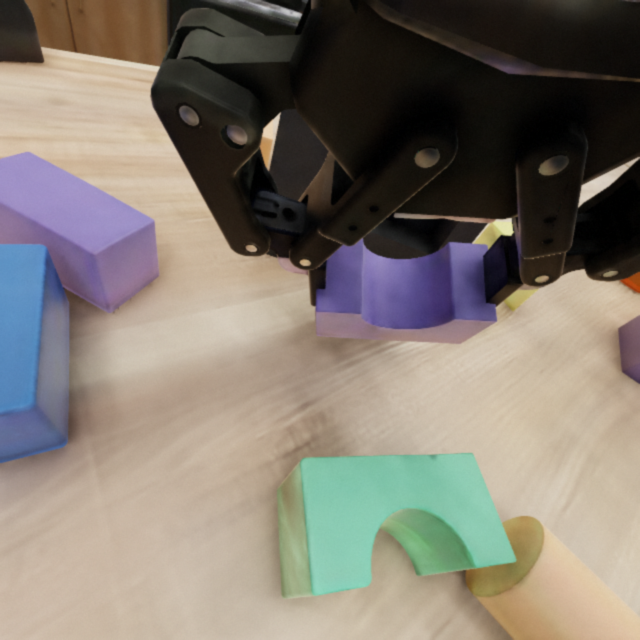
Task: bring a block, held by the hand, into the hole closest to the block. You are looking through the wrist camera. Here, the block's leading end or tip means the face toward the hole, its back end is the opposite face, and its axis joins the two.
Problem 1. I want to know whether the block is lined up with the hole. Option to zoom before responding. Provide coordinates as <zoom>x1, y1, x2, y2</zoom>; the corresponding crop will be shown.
<zoom>250, 80, 560, 390</zoom>
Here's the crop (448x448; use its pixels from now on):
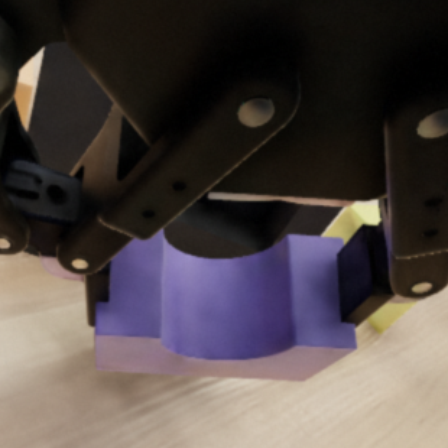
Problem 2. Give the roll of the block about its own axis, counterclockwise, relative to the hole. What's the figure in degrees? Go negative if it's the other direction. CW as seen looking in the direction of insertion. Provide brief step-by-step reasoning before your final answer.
Across its leading end, its midline runs from [100, 253] to [318, 265]
Matched to the hole, that would run from [103, 239] to [302, 278]
So it's rolled about 15° counterclockwise
=> 15
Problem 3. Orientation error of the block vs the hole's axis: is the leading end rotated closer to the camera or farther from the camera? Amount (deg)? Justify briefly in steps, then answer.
If it were straight, the block would be seen about 36° from end-on
It's seen about 61° from end-on
Its back end leans 61 - 36 = 25° farther from the camera, so its leading end points closer to the camera
=> 25 degrees closer
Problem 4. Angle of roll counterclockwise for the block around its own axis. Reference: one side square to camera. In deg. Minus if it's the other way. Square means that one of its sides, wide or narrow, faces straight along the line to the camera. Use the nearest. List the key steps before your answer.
Across its leading end, its midline runs from [100, 253] to [318, 265]
Square to the camera, that would run from [102, 264] to [325, 254]
So it's rolled about 12° clockwise
=> -12
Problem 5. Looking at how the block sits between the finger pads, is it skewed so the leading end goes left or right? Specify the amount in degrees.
1 degree left
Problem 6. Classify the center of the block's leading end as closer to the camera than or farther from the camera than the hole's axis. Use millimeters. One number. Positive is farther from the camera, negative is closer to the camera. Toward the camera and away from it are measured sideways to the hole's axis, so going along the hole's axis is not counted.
3.7
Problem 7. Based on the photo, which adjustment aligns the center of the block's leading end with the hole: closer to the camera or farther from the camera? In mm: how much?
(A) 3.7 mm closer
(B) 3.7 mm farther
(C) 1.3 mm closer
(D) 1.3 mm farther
A
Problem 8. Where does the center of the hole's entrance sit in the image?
[209, 184]
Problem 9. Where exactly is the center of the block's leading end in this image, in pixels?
[208, 259]
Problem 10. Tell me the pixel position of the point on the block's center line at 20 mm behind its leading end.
[208, 313]
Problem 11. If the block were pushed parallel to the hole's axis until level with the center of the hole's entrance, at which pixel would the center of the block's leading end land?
[208, 192]
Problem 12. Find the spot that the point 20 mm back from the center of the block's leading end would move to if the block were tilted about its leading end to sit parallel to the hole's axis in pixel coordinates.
[208, 297]
